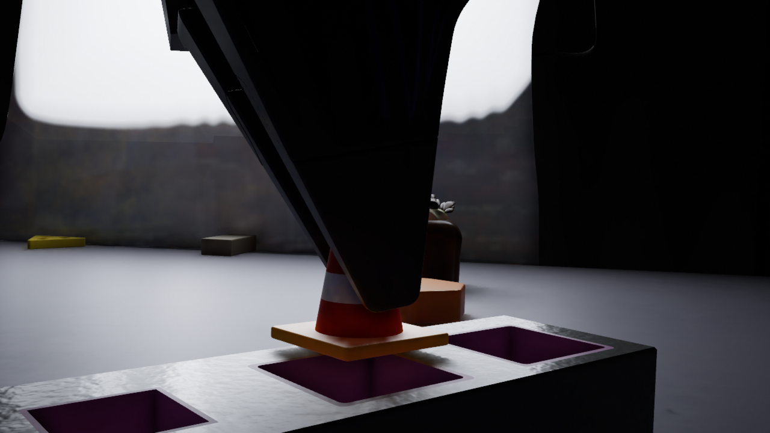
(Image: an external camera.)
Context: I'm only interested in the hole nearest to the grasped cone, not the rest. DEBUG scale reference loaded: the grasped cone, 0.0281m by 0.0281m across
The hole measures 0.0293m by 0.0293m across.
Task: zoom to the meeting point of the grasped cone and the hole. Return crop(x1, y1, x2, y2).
crop(160, 103, 490, 433)
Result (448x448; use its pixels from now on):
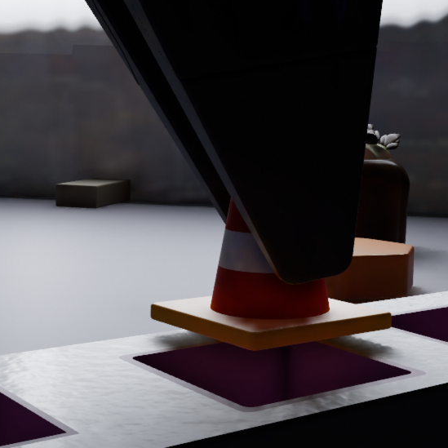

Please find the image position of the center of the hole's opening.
[270, 364]

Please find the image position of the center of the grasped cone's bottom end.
[269, 323]

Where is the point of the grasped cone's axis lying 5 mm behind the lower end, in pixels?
[270, 292]

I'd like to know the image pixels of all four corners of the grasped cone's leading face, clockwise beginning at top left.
[147, 318], [282, 301], [394, 328], [253, 352]

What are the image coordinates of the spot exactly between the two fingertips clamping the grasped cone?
[289, 267]

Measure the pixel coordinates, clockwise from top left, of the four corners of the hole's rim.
[128, 357], [286, 332], [415, 372], [248, 408]

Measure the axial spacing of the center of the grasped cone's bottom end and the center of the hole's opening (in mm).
2.3

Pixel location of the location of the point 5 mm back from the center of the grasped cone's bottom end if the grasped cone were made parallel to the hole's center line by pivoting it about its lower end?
[270, 292]

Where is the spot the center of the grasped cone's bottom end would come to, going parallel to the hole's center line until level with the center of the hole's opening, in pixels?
[269, 337]

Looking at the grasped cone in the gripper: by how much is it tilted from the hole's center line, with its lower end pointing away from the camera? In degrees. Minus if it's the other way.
-1

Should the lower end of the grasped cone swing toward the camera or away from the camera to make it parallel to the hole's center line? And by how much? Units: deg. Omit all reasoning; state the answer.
1° away

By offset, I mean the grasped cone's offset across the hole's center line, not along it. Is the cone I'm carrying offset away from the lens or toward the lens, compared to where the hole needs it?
It's offset away from the lens.

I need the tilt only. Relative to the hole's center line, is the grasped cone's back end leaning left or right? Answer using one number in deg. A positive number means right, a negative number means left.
0

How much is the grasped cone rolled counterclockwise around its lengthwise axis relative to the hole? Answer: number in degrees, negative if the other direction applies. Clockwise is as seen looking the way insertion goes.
1

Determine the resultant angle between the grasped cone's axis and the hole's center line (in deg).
1
